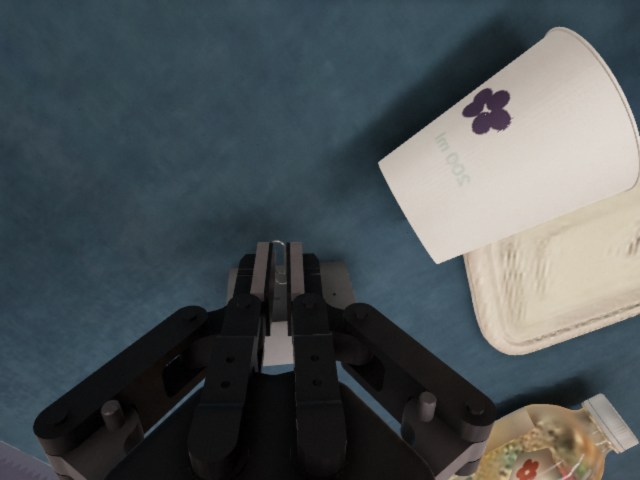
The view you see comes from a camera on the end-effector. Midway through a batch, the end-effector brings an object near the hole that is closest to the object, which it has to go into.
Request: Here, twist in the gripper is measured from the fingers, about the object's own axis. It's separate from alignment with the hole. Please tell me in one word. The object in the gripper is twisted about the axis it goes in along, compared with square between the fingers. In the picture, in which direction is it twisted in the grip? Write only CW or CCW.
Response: CW

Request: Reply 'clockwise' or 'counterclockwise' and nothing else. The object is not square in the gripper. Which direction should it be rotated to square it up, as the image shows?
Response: counterclockwise

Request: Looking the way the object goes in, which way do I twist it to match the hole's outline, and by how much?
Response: Counterclockwise, 20°

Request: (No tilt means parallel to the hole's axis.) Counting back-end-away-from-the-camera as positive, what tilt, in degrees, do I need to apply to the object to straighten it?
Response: 11 degrees

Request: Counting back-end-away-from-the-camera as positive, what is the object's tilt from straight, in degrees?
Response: -11 degrees

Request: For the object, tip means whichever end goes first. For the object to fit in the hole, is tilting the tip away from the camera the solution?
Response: No

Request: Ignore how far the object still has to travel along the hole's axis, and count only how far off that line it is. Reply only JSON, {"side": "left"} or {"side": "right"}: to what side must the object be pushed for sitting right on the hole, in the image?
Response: {"side": "left"}
